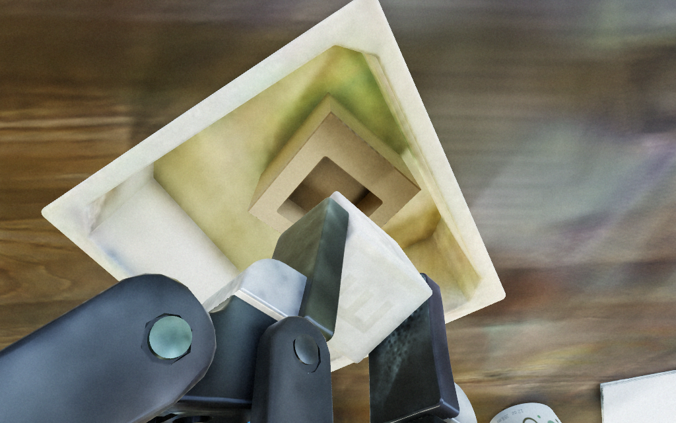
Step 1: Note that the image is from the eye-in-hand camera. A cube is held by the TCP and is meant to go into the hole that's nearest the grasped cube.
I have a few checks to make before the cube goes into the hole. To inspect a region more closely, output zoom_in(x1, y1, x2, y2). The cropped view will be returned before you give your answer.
zoom_in(180, 70, 460, 350)
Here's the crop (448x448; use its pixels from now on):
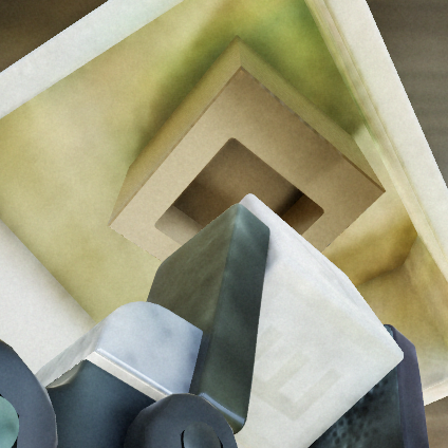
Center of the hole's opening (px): [239, 218]
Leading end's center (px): [251, 285]
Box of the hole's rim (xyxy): [152, 135, 326, 289]
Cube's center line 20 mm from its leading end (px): [271, 339]
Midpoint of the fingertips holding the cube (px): [287, 302]
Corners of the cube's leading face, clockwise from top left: [249, 189], [347, 275], [253, 368], [148, 296]
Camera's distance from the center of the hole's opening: 14.2 cm
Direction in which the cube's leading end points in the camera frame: [-0.18, -0.37, 0.91]
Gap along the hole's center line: 30.5 mm
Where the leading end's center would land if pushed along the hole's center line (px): [245, 217]
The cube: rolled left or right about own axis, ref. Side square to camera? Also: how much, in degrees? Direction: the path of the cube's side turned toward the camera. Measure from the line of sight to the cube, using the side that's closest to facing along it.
28° left
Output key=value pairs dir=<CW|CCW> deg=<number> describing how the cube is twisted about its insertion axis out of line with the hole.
dir=CW deg=4
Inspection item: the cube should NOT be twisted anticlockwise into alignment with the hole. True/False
False
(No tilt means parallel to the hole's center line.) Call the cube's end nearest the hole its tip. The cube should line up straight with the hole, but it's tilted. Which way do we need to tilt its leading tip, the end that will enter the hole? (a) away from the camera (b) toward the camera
b
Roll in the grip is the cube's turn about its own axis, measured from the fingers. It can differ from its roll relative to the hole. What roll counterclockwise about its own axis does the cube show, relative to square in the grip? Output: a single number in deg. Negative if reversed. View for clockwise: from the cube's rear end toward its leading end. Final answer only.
0
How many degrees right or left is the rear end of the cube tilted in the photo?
8° right.
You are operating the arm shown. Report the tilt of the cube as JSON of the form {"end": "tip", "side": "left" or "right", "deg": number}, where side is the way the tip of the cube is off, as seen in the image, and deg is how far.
{"end": "tip", "side": "left", "deg": 8}
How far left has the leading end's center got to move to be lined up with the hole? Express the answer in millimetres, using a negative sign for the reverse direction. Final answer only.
1.6
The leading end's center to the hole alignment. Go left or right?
Left
